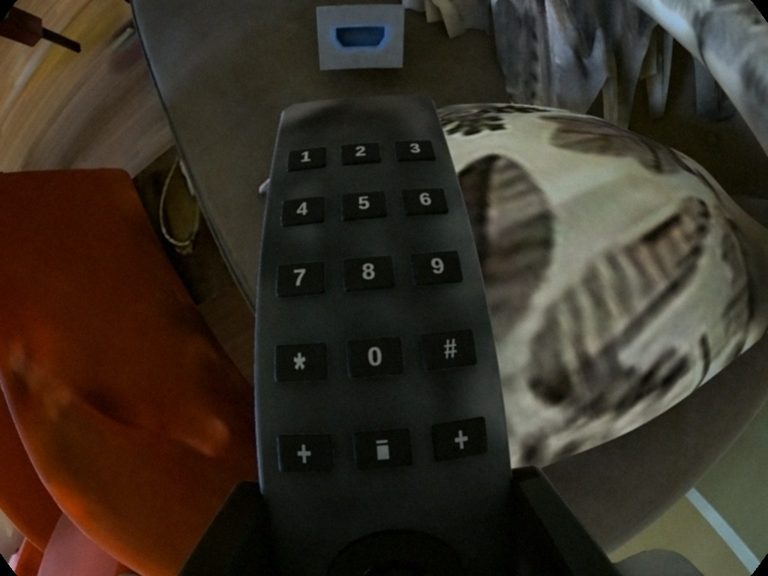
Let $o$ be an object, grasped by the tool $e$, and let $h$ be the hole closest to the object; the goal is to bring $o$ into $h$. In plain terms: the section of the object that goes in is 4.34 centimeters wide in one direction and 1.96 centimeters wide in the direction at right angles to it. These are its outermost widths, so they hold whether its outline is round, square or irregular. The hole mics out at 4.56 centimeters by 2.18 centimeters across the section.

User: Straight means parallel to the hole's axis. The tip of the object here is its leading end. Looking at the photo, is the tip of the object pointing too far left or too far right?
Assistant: It's pointing too far left.
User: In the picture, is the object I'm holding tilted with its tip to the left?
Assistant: Yes
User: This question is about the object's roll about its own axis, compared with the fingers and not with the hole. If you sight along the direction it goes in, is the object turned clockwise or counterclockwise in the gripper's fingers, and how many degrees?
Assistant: Clockwise, 2 degrees
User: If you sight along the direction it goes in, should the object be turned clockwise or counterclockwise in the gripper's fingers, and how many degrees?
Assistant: Counterclockwise, 2 degrees
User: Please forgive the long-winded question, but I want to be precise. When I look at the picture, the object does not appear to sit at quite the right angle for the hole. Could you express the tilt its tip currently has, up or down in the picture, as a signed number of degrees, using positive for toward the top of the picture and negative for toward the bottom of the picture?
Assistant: +18°
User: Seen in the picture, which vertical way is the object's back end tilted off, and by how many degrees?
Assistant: Down, 18°
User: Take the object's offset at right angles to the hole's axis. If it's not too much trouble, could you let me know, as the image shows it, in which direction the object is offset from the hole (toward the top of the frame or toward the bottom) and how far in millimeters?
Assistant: Toward the bottom of the frame, 6.0 mm
